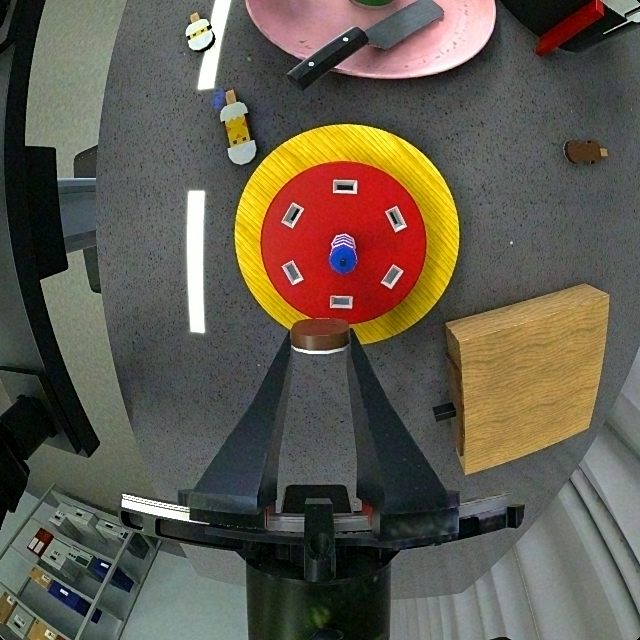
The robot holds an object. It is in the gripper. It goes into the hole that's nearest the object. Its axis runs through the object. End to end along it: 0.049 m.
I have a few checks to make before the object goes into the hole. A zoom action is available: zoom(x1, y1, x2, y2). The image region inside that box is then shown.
zoom(260, 260, 360, 360)
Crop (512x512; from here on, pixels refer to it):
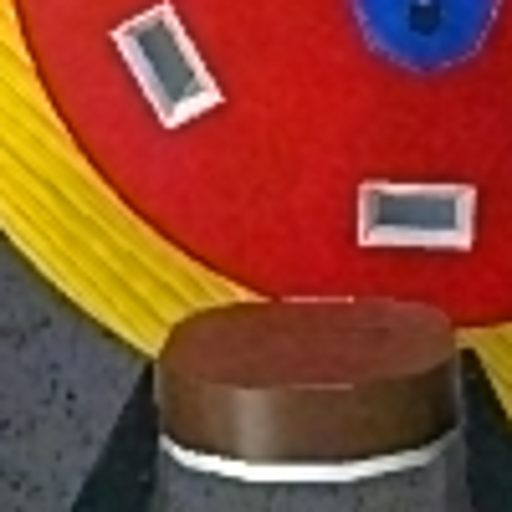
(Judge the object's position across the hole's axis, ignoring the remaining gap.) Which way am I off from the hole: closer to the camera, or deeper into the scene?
Deeper into the scene.
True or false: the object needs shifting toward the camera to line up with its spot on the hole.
True
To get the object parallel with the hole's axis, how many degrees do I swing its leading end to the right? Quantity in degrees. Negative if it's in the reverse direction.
1
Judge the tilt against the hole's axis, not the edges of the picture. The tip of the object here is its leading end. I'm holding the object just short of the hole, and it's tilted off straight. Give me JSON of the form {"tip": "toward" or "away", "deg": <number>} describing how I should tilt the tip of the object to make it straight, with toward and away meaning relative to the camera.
{"tip": "toward", "deg": 9}
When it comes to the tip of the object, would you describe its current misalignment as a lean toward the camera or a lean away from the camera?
Away
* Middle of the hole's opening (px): (416, 215)
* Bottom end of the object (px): (322, 304)
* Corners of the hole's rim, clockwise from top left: (369, 191), (465, 195), (463, 239), (368, 235)
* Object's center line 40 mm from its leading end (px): (306, 404)
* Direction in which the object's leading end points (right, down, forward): [0.04, -0.21, 0.98]
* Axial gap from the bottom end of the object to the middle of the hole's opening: 27.1 mm
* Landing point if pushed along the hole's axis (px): (336, 226)
